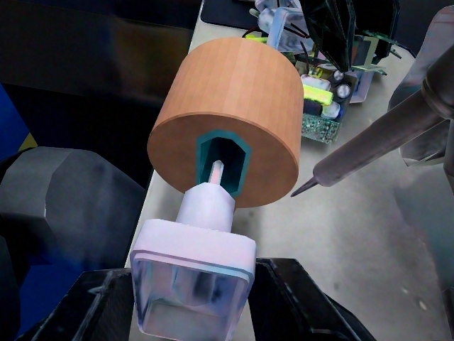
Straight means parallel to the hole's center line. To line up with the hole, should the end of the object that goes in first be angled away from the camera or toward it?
toward

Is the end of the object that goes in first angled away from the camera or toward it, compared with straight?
away

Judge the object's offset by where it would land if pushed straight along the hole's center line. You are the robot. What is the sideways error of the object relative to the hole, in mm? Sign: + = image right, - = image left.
-0.7 mm

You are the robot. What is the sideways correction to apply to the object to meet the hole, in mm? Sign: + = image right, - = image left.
+0.7 mm
